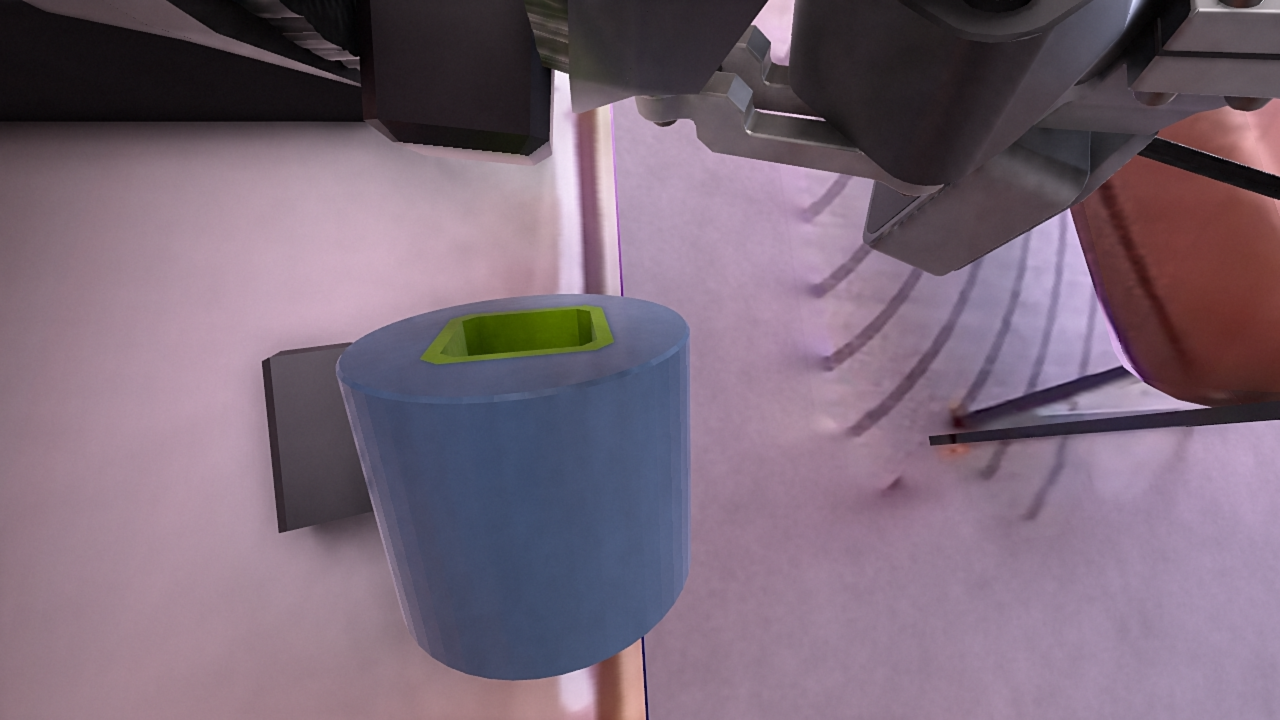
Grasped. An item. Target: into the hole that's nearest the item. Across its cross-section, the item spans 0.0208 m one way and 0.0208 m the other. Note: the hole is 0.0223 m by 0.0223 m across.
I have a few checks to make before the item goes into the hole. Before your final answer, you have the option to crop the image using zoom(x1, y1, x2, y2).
zoom(150, 0, 770, 620)
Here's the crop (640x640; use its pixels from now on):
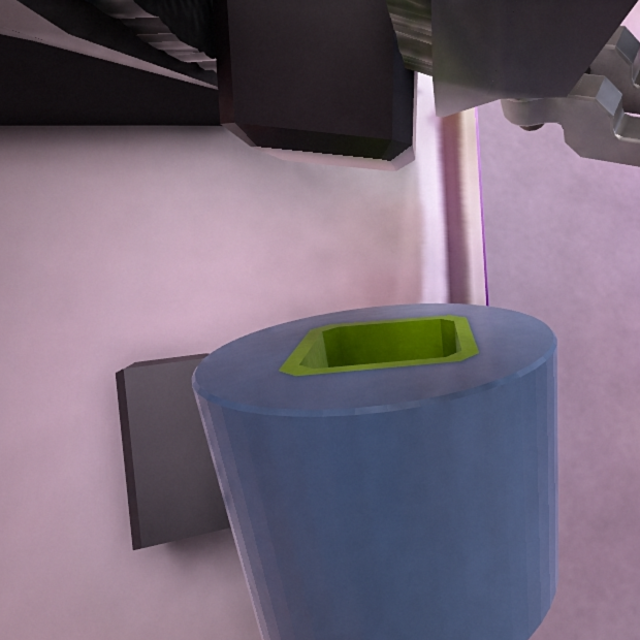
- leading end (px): [332, 160]
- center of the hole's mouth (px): [386, 340]
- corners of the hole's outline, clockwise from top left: [324, 327], [453, 317], [463, 355], [295, 370]
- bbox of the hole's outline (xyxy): [295, 317, 463, 370]
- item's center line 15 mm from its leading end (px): [330, 27]
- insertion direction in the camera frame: [0.04, 0.94, 0.34]
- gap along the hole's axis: 25.8 mm
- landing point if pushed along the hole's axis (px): [360, 349]
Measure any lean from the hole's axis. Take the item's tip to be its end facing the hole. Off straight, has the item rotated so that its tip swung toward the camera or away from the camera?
Toward the camera
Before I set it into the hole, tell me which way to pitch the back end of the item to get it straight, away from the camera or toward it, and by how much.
Toward the camera by 2°
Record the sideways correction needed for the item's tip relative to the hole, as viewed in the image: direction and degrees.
Right, 8°
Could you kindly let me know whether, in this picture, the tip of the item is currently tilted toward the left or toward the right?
The tip is tilted toward the left.
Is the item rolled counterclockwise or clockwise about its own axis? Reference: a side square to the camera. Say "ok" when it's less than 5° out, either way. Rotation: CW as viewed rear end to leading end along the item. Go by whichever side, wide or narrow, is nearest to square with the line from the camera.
clockwise
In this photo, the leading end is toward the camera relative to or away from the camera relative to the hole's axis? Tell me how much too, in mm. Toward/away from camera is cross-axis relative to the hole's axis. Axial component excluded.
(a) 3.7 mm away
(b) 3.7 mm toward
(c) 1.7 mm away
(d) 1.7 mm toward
b
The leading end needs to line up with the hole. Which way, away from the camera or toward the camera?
away
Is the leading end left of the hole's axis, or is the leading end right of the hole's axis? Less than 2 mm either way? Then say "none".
left
